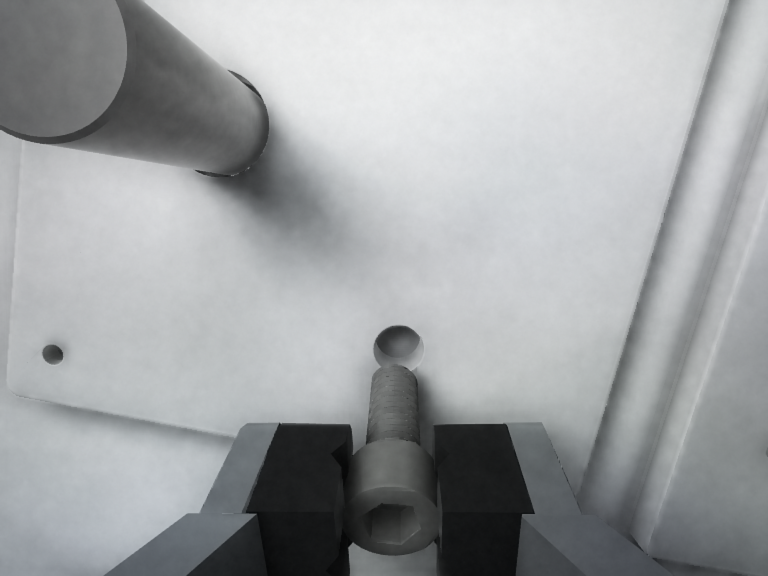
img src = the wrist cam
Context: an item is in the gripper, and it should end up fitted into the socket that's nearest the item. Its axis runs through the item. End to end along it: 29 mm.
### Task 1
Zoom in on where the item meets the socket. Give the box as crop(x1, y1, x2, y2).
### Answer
crop(270, 290, 530, 550)
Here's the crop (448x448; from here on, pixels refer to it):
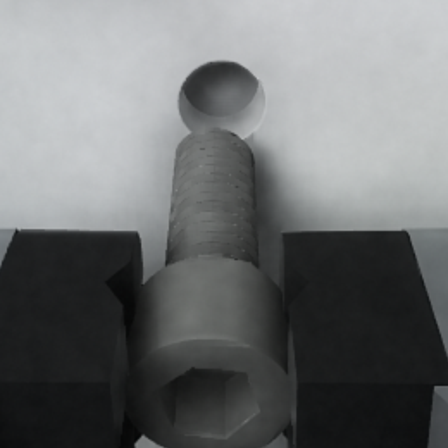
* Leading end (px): [214, 158]
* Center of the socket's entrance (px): [221, 103]
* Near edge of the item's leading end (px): [212, 125]
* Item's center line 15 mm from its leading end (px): [212, 265]
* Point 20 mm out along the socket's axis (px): [227, 178]
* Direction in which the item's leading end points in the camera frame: [0.04, -0.44, 0.90]
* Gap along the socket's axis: 2.5 mm
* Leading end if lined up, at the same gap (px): [222, 111]
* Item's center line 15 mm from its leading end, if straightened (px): [217, 224]

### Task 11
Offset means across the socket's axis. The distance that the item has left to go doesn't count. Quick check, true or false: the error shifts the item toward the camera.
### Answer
False

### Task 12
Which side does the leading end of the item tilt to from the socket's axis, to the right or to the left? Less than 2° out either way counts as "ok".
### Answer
Right

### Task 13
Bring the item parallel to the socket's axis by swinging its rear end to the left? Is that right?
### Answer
No

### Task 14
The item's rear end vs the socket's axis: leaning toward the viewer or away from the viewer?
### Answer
Away

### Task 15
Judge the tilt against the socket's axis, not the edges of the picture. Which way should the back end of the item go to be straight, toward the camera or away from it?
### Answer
Toward the camera, by 15.5°.

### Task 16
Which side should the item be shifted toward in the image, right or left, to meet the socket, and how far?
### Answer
Right, 1.1 mm

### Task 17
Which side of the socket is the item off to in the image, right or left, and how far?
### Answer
Left, 1.1 mm
